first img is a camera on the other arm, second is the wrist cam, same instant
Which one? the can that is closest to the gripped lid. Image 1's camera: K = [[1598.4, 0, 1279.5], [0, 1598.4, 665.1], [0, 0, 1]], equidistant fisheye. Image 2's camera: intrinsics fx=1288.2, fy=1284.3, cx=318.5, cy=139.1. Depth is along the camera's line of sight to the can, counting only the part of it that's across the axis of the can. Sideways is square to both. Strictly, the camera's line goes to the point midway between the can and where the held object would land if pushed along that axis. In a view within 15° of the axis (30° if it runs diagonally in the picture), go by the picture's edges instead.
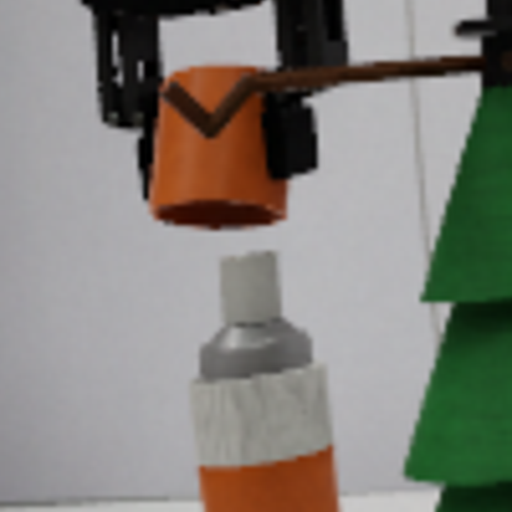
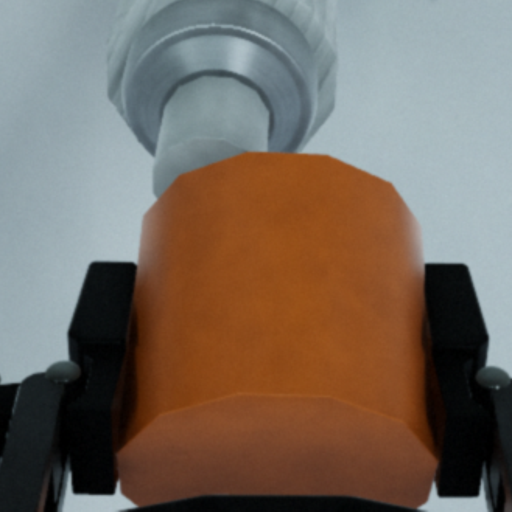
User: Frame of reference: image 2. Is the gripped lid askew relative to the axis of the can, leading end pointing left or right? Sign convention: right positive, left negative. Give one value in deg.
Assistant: -2
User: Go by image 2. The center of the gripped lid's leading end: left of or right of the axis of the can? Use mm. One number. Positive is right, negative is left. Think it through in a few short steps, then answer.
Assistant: Leading end at [281, 242], can at [208, 184]
Gap along the axis ≈ 12.3 mm
Pushed straight on, it lands at [283, 196]
Its miss has a component of 75.4 px right
Scale that way ≈ 6.2 px/mm
Offset = 75.4 / 6.2 = 12.2 mm
So: 12.2
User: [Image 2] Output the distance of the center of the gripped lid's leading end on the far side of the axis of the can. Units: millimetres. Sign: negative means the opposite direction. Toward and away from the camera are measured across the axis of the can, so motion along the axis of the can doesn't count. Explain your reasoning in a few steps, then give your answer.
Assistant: Image 2: leading end at [281, 242], can at [208, 184]
Image 1: leading end at [218, 215], can at [248, 254]
Let g be the gap along the axis, d the offset away from image 2's camera, and s the offset to the right in image 2
s ≈ 12.2 mm
In image 2 it looks 7.4 mm out along the axis: 0.58 g + 0.81 d - 0.04 s = 7.4
In image 1 it looks 12.5 mm out along the axis: 1.0 g + 0.02 d + 0.02 s = 12.5
Solving: g = 12.2 mm, d = 1.0 mm
So: 1.0
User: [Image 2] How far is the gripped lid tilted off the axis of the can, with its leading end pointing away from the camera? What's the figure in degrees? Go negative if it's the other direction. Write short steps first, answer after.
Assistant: Leading end at [281, 242]
30 mm back along its center line: [278, 413]
If it were straight, that would be at [275, 378]
The difference has a component of 39.5 px away from the camera
At about 5.34 px/mm, that's 39.5 / 5.34 = 7.4 mm
Its back end leans asin(7.4 / 30) = 14° that way, so its leading end points towards the camera
So: -14
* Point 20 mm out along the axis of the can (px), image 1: [244, 185]
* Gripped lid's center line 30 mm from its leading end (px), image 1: [227, 116]
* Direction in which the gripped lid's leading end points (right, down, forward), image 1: [-0.01, 1.00, 0.07]
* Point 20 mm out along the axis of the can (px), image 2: [198, 262]
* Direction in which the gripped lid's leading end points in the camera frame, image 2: [0.00, -0.74, 0.68]
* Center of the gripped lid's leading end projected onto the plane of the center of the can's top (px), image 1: [220, 257]
